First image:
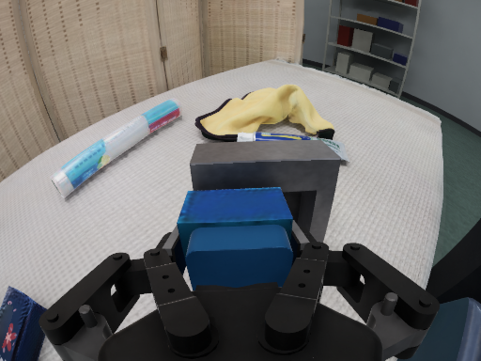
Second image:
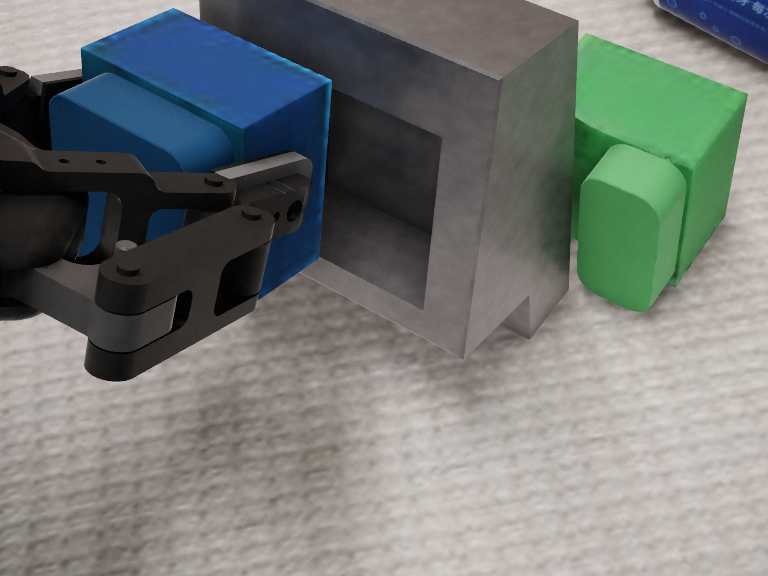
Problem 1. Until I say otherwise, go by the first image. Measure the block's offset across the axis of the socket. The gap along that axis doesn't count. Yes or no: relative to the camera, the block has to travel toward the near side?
No

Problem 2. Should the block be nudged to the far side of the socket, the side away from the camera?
Yes

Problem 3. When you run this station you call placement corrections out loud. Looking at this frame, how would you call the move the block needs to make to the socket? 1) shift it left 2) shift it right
2

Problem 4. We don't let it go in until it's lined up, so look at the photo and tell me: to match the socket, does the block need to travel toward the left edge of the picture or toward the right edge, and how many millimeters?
Toward the right edge, 29 mm

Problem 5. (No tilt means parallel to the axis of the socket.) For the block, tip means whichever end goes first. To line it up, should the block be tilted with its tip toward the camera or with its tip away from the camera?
Tilt it 3° with its tip toward the camera.
